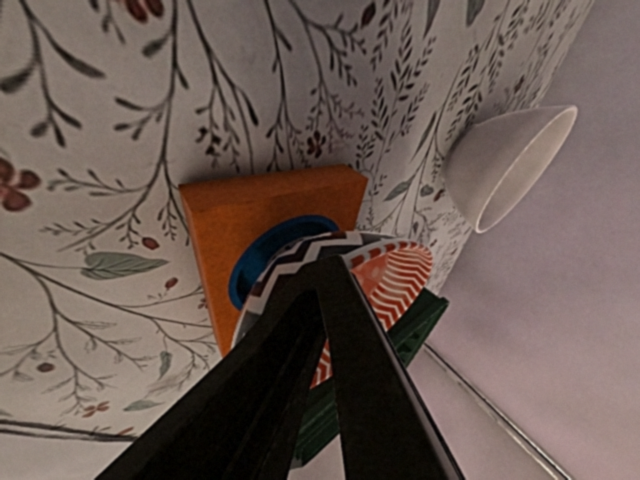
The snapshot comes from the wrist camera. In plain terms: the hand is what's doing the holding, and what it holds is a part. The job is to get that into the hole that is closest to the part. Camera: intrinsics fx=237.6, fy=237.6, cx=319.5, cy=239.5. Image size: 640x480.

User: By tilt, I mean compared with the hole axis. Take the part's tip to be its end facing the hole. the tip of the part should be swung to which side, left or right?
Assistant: left
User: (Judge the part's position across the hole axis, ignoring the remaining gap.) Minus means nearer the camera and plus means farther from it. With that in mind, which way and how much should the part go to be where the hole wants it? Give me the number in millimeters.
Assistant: +4 mm
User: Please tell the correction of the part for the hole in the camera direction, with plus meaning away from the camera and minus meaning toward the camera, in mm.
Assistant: +4 mm
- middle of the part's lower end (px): (297, 266)
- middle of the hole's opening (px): (292, 269)
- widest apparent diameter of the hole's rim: 116 px
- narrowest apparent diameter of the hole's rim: 67 px
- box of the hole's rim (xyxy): [236, 221, 336, 310]
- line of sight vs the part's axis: 55 degrees
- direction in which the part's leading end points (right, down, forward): [-0.53, -0.61, 0.59]
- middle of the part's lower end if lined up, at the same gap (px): (294, 272)
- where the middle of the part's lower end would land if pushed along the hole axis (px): (295, 262)
